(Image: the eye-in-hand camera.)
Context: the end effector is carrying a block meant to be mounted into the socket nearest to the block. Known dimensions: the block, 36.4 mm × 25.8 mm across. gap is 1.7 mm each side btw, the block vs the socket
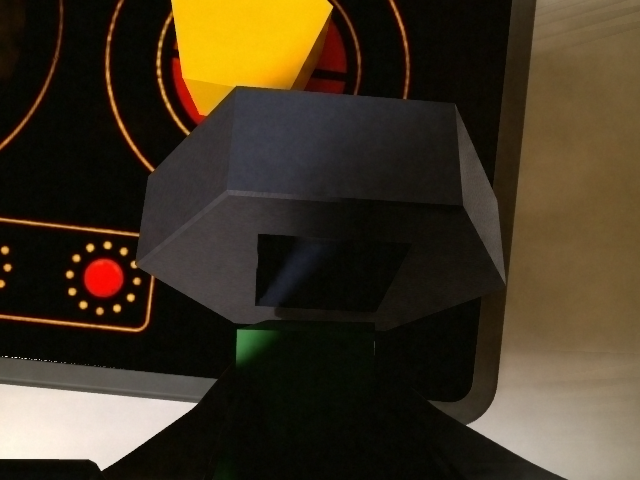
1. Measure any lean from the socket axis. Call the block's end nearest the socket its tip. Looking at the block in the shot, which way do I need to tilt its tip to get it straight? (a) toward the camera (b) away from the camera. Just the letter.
b

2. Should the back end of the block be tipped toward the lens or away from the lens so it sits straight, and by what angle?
Toward the lens, 22°

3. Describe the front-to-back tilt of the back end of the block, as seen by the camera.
Leaning away from the camera

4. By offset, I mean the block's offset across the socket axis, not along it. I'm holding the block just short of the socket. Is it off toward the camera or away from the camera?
It's off away from the camera.

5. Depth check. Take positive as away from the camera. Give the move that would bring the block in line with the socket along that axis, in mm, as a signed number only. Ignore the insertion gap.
-4.1

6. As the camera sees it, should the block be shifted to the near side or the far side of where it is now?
the near side

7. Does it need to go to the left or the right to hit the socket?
right

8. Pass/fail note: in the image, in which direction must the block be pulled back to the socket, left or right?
Right
